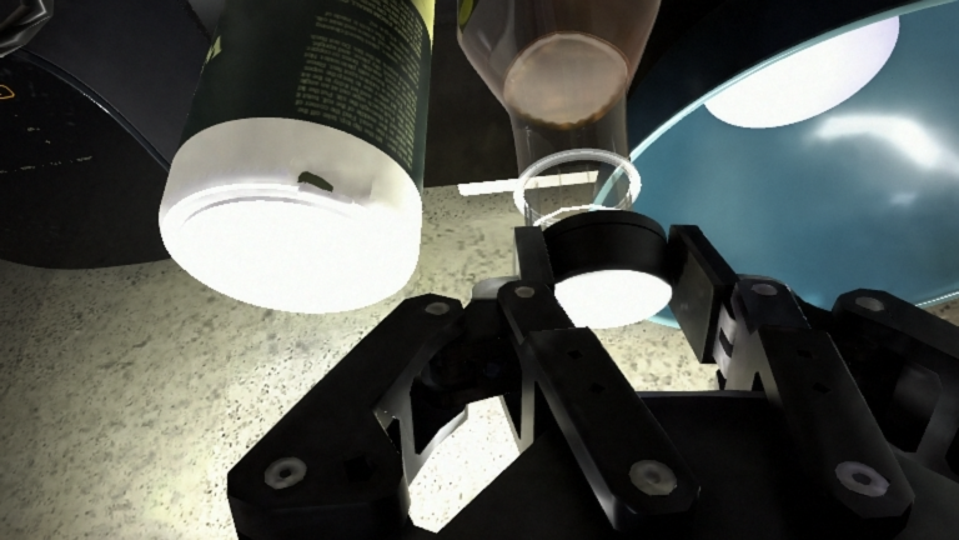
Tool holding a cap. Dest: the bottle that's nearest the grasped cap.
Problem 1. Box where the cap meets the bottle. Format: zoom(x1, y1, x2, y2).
zoom(400, 90, 690, 380)
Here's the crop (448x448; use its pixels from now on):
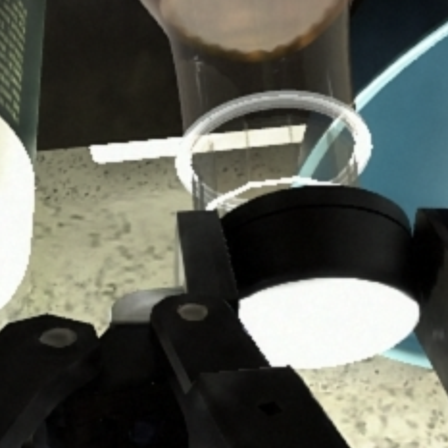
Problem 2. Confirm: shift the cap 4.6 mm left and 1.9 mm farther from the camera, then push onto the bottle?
Yes. It's already straight, so go ahead.
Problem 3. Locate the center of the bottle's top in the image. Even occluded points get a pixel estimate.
[278, 227]
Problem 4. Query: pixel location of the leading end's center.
[305, 242]
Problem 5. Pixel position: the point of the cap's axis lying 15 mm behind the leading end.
[314, 312]
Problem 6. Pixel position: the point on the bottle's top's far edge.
[284, 268]
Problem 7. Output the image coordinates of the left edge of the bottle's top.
[194, 236]
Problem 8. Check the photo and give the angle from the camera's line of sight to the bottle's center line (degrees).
58°
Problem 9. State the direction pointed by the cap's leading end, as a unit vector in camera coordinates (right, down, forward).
[-0.01, -0.86, 0.51]
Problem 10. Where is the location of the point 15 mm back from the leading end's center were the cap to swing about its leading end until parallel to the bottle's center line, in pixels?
[313, 313]
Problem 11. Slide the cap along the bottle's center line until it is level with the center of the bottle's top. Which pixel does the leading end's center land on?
[302, 218]
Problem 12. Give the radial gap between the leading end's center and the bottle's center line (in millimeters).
5.0 mm
